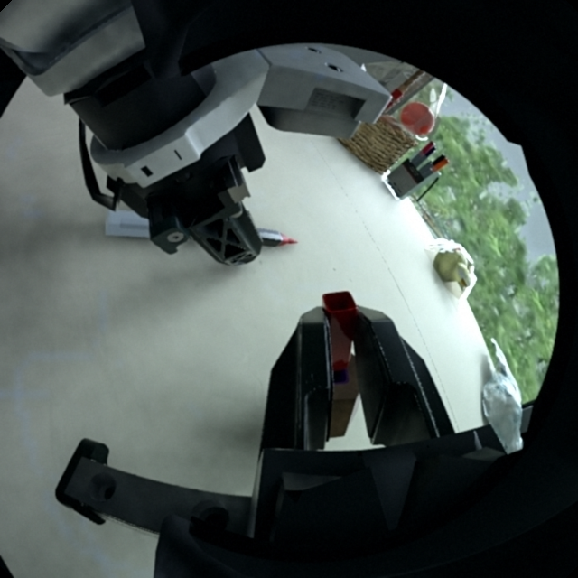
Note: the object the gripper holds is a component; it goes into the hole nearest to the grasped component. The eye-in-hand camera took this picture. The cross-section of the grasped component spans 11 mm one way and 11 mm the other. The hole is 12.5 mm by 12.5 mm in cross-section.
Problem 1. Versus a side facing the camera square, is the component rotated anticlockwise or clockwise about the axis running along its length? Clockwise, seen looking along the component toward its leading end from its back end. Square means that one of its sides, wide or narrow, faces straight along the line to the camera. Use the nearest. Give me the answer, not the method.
anticlockwise

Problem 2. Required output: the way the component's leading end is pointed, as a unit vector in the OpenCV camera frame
[0.06, 0.80, 0.60]

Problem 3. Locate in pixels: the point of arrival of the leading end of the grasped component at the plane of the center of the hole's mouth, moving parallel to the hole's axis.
(332, 372)

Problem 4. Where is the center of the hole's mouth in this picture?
(331, 371)

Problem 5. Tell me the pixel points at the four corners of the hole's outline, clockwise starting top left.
(317, 361), (343, 361), (347, 381), (319, 383)

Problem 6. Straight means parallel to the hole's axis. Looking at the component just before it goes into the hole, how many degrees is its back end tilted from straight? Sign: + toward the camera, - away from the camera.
+4.0°

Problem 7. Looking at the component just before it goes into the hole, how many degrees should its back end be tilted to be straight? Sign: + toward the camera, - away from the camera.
-4.0°

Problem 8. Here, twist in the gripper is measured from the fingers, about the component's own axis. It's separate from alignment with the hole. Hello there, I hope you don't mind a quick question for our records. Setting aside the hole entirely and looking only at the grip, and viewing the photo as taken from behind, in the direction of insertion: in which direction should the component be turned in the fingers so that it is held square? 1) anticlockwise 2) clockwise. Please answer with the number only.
2

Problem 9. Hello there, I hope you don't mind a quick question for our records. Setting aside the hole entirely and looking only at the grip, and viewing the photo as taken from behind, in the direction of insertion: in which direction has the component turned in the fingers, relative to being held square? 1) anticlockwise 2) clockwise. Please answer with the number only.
1

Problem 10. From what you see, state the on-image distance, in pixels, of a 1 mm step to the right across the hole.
2.2

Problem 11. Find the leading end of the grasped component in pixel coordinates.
(334, 362)

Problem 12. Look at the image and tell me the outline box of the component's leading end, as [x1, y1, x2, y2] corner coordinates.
[320, 352, 348, 373]

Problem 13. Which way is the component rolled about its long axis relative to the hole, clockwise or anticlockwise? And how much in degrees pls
7.3° anticlockwise

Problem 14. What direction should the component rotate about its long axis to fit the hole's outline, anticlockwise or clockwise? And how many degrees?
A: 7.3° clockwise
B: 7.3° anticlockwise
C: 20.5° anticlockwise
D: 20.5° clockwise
A

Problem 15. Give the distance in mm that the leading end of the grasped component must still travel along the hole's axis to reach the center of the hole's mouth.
6.7 mm

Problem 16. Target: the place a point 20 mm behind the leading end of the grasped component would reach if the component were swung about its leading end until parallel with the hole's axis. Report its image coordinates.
(339, 328)
